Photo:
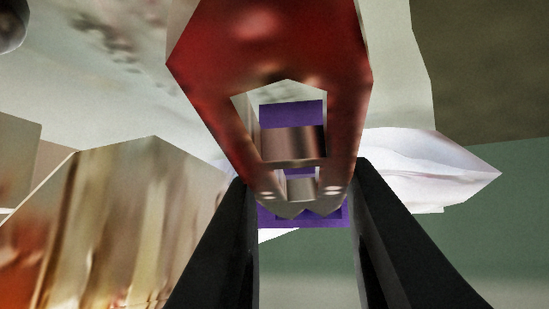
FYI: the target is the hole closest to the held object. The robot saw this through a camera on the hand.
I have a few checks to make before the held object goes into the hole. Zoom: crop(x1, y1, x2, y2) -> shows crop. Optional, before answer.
crop(180, 79, 410, 309)
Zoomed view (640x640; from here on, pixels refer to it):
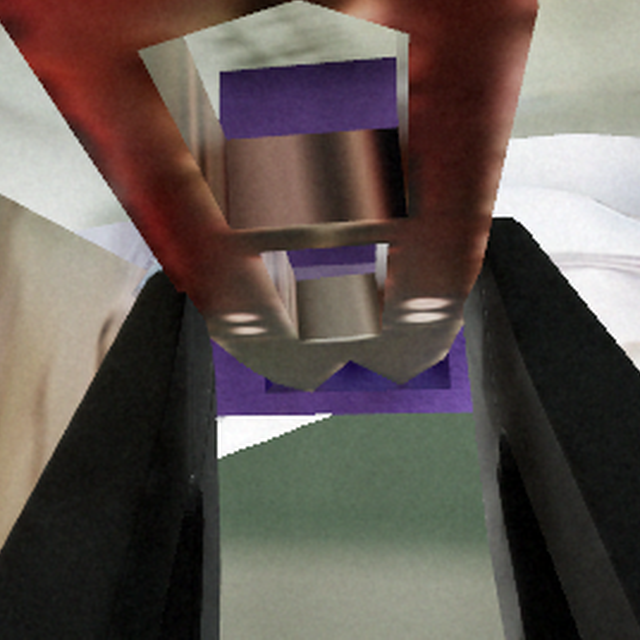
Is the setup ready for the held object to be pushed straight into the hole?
No. Tilt the held object's rear end 2.8° to the left and 21.9° toward the bottom of the picture, pivoting on its leading end. Twist it 2.5° clockwise, as seen from its rear end. Then slide it straight in.
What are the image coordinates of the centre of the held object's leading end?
(352, 366)
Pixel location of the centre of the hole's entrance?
(354, 362)
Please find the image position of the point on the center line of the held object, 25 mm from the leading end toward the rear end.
(344, 324)
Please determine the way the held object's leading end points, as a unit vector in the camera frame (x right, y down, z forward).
[0.12, 0.32, 0.94]
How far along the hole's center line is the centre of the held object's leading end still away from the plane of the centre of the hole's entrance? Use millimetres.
Hard to tell from nearly end-on: about 0 to 9 mm. A side view would help.
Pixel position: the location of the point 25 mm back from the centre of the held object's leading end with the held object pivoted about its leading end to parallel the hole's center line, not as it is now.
(329, 420)
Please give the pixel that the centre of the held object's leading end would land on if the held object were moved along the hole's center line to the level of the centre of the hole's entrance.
(355, 360)
